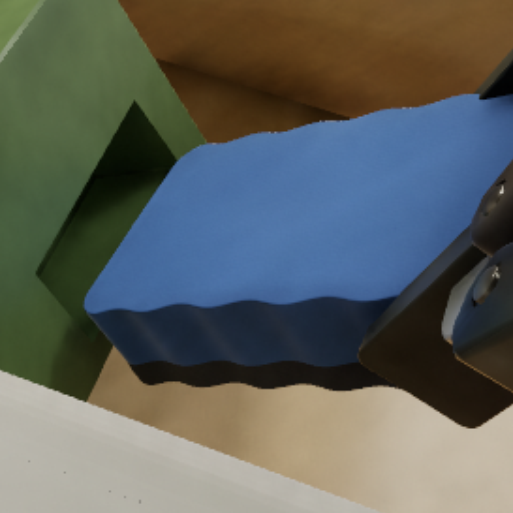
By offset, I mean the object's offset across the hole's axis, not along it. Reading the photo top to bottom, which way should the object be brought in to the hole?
Toward the top
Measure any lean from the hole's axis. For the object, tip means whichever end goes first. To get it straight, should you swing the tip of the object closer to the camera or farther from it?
closer
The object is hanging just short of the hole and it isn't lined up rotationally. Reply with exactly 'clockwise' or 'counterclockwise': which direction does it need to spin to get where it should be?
counterclockwise
